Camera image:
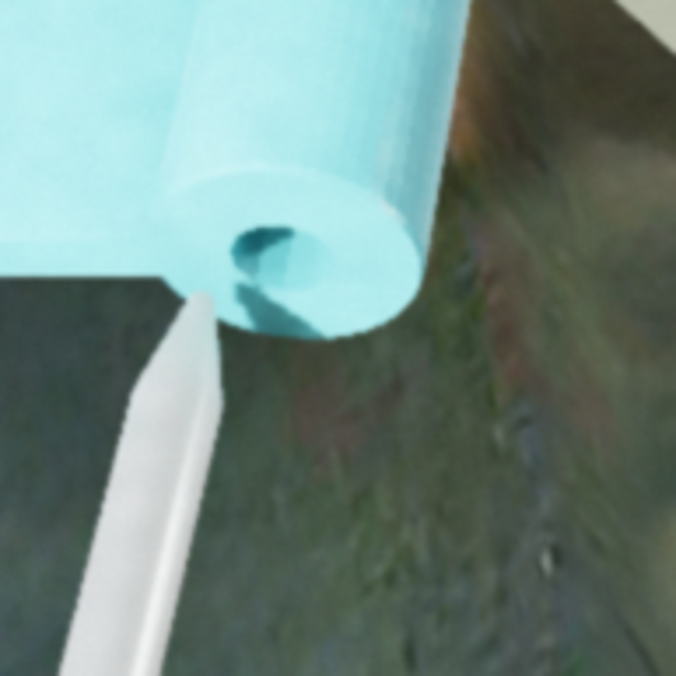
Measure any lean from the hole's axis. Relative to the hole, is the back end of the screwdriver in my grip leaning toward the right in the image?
No
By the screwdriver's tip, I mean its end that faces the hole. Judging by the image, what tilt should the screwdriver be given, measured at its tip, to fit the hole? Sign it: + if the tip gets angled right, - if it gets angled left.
-2°
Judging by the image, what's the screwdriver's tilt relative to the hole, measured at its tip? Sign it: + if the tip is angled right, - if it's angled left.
2°
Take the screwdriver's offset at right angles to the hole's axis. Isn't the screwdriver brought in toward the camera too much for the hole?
No
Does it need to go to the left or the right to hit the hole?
right
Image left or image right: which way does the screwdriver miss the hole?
Image left
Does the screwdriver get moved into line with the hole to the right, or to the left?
right
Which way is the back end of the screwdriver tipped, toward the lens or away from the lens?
Toward the lens
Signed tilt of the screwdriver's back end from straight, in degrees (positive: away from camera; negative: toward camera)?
-3°
